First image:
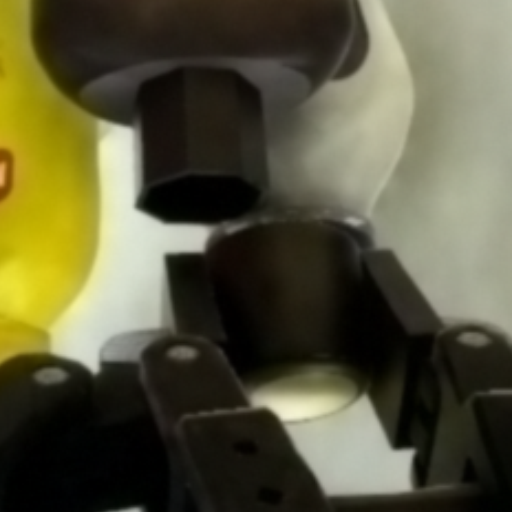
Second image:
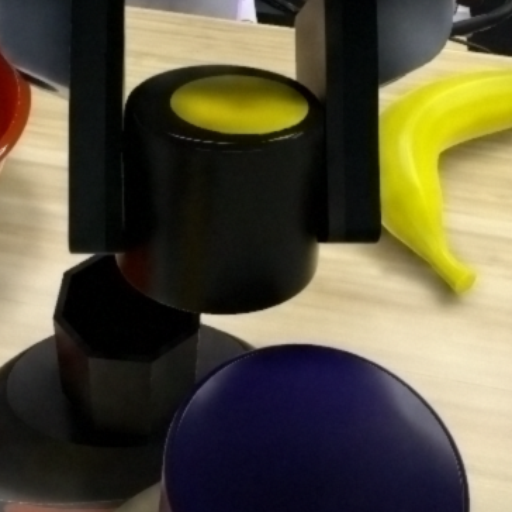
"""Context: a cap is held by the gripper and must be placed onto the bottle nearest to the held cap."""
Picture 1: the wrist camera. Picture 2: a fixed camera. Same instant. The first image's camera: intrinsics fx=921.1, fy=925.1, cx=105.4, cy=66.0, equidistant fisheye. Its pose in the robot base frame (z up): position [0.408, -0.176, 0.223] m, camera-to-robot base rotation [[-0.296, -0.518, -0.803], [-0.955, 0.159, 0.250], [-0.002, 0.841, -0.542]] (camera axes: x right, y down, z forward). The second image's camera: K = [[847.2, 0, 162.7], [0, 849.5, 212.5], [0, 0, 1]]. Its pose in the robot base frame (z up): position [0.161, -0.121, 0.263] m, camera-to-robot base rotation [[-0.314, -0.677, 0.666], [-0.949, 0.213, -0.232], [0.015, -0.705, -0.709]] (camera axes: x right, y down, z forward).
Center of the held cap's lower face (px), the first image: (277, 268)
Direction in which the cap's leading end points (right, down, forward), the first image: [0.00, -0.70, 0.72]
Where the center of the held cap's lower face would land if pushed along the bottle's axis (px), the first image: (271, 202)
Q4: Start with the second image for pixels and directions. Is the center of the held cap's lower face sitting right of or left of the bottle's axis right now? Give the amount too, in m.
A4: Right, 0.0140 m
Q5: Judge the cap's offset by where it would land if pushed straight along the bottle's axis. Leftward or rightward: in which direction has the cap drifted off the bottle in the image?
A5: Rightward
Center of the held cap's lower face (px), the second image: (216, 251)
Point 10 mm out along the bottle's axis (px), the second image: (128, 261)
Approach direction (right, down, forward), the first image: [0.00, -0.84, 0.54]
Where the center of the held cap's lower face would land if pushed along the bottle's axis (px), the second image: (211, 306)
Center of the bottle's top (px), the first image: (201, 199)
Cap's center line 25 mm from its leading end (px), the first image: (292, 388)
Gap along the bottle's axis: 0.0139 m
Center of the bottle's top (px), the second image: (129, 300)
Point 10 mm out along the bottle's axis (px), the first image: (204, 248)
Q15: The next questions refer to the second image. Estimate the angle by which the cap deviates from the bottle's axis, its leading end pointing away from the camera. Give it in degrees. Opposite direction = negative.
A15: -12.9
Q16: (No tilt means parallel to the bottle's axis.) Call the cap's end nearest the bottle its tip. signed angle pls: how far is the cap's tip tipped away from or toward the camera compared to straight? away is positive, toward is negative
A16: -12.9°
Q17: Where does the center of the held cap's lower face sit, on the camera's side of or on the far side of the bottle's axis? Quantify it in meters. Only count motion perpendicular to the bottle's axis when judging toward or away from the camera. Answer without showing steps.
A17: Camera's side, 0.0007 m
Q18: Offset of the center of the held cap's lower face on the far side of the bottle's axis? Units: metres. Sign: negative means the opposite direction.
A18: -0.0007
